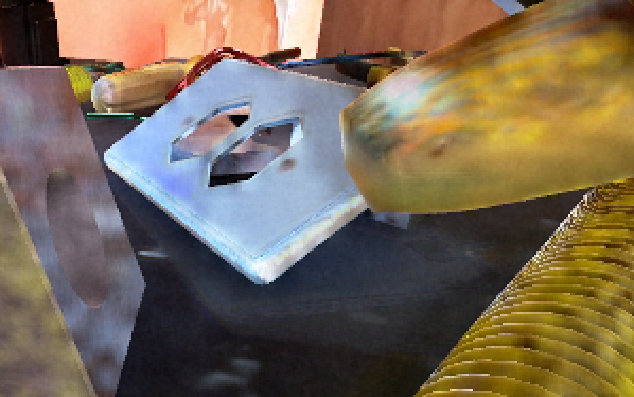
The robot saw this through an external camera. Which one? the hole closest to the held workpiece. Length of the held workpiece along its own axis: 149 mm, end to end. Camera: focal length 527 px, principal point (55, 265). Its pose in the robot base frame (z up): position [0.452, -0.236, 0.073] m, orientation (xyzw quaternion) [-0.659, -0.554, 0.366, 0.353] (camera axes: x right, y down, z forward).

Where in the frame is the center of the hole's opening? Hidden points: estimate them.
(79, 236)
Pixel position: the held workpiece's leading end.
(344, 165)
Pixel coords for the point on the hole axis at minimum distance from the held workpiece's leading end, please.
(336, 154)
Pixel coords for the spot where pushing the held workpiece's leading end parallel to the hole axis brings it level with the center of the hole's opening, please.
(76, 249)
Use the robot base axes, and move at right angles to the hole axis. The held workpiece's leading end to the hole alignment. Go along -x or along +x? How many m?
0.0034 m -x
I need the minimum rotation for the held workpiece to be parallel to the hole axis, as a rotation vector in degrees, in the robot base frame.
[-1, 0, 0]
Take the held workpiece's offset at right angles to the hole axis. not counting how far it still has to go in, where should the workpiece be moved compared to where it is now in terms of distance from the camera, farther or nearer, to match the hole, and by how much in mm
farther, 3.2 mm
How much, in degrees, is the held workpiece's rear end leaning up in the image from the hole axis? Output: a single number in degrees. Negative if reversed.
1
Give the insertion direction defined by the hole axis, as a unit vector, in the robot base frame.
[-0.30, -0.90, -0.33]
